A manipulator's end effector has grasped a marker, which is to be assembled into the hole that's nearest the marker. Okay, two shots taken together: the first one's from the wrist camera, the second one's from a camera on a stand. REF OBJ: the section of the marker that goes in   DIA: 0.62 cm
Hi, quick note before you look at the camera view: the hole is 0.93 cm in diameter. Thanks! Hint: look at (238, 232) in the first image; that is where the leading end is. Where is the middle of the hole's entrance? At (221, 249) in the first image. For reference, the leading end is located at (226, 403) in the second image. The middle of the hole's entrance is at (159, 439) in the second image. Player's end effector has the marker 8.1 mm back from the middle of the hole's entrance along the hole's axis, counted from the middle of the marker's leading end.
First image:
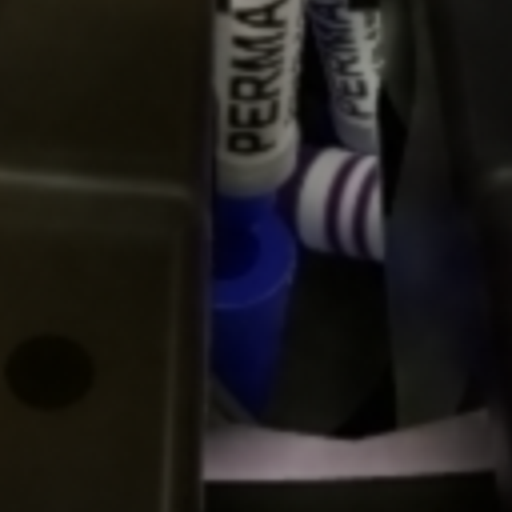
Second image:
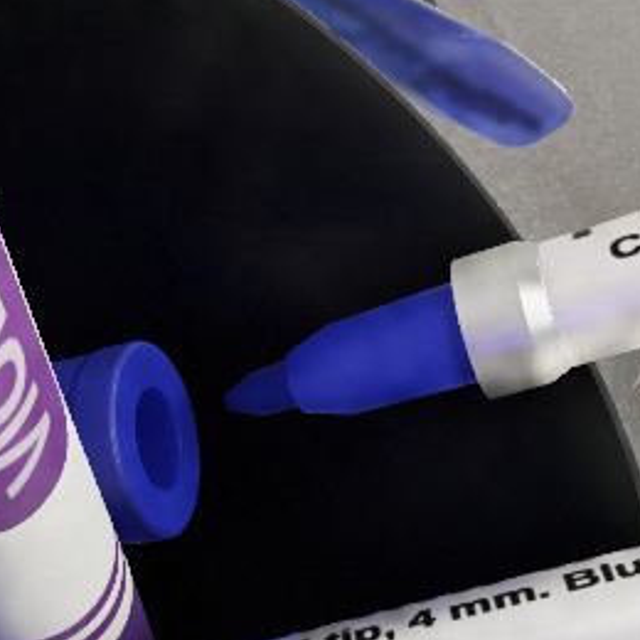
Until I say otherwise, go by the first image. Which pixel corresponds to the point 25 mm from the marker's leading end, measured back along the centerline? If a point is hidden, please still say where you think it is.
(244, 144)
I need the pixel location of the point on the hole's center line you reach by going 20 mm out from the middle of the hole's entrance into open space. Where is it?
(227, 170)
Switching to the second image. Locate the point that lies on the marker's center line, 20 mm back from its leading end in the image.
(438, 341)
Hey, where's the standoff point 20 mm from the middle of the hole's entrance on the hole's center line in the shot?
(361, 404)
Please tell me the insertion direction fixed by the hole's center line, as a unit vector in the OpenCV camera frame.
[-0.90, 0.15, 0.40]
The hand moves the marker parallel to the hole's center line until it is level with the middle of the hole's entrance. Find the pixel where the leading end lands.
(147, 417)
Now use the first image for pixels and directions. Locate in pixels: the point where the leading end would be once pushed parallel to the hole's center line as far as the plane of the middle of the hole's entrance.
(235, 262)
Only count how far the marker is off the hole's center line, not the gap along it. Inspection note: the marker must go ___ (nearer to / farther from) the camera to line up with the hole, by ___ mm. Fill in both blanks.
Farther from, 2.0 mm
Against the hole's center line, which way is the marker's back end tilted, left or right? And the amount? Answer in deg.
1° left
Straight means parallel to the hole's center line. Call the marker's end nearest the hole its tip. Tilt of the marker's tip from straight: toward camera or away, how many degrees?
Away, 6°
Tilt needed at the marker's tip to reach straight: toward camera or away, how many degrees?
Toward, 6°
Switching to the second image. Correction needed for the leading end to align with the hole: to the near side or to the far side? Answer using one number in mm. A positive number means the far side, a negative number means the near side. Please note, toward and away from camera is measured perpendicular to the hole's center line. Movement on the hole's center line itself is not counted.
1.7
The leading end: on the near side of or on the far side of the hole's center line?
Near side
